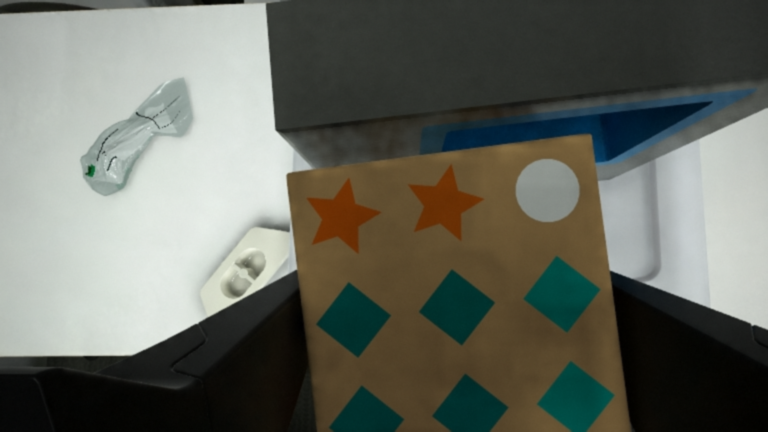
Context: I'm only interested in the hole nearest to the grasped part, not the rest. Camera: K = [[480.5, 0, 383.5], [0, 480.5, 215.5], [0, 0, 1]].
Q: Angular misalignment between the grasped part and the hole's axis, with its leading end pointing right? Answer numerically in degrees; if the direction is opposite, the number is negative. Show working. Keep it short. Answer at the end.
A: Leading end at (428, 167)
50 mm back along its center line: (453, 371)
If it were straight, that would be at (452, 377)
The difference has a component of 0.9 px left
At about 4.2 px/mm, that's 0.9 / 4.2 = 0.2 mm
Its back end leans asin(0.2 / 50) = 0° that way
Answer: 0
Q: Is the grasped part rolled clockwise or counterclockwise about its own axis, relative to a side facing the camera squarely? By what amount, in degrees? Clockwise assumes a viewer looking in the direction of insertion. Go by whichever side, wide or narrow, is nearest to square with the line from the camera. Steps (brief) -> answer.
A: Across its leading end, its midline runs from (312, 182) to (546, 153)
Square to the camera, that would run from (313, 182) to (548, 151)
So it's rolled about 4° clockwise
Answer: Clockwise, 4°
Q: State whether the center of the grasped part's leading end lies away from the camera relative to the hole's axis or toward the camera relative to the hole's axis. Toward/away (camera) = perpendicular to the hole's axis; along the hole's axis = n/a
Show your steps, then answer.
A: Leading end at (428, 167), hole at (543, 149)
Gap along the axis ≈ 5.7 mm
Pushed straight in, it lands at (425, 145)
Its miss has a component of 22.5 px toward the camera
Scale that way ≈ 0.86 px/mm
Offset = 22.5 / 0.86 = 26.2 mm
Answer: Toward
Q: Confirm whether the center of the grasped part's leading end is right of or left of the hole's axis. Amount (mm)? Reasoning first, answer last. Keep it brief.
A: Leading end at (428, 167), hole at (543, 149)
Gap along the axis ≈ 5.7 mm
Pushed straight in, it lands at (425, 145)
Its miss has a component of 115.4 px left
Scale that way ≈ 3.87 px/mm
Offset = 115.4 / 3.87 = 29.8 mm
Answer: Left, 29.8 mm
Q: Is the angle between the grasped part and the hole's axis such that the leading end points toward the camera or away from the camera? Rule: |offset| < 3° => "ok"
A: Toward
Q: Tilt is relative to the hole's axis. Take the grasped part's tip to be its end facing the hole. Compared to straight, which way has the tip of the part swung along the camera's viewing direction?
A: Toward the camera
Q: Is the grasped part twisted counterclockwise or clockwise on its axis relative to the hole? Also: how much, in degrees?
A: Clockwise, 1°
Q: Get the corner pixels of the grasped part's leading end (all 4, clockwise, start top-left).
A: (283, 168), (594, 129), (517, 167), (329, 190)
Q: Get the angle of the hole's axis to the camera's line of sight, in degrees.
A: 78°
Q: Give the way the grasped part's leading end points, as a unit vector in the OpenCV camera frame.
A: [-0.12, -0.99, 0.02]
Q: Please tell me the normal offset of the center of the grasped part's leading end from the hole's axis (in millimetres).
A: 39.6 mm
